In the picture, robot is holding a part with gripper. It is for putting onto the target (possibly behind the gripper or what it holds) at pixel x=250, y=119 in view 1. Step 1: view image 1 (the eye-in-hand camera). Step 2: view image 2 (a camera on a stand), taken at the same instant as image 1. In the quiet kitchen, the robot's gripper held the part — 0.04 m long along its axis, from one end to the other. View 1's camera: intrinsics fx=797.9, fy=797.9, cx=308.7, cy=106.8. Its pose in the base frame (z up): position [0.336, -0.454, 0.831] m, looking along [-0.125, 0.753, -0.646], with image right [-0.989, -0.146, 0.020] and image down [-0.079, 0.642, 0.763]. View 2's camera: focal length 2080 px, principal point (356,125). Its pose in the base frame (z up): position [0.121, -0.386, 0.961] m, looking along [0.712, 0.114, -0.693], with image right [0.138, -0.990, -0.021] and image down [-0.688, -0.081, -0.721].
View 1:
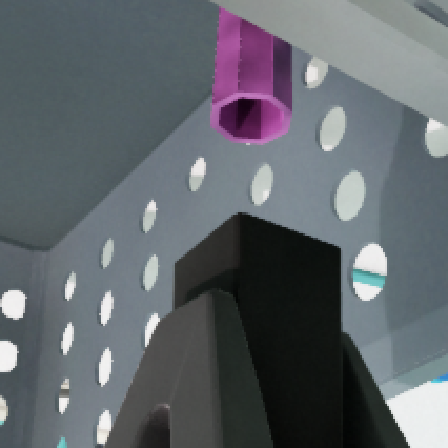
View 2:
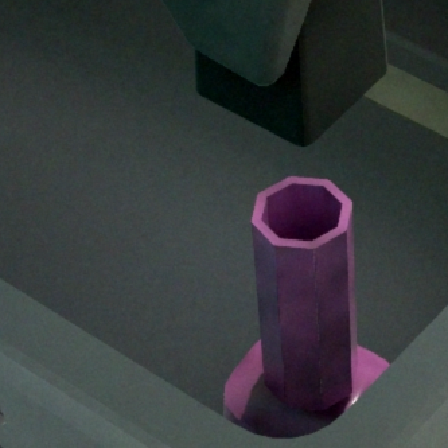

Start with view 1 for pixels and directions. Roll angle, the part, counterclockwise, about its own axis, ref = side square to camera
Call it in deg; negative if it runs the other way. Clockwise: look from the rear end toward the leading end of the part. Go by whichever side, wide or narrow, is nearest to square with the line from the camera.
-34
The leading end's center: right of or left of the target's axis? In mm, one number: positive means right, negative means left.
1.7
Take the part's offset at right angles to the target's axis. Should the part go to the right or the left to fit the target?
It should go to the left.
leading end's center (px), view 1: (256,257)
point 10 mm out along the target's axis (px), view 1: (249,164)
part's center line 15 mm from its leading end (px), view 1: (256,350)
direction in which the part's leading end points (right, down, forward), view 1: [-0.04, -0.76, 0.64]
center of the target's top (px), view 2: (301,211)
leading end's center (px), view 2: (292,79)
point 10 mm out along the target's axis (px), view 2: (299,163)
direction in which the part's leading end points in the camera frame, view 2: [0.02, 0.71, 0.70]
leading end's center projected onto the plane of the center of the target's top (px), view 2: (300,219)
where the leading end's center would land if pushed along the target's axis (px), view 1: (260,119)
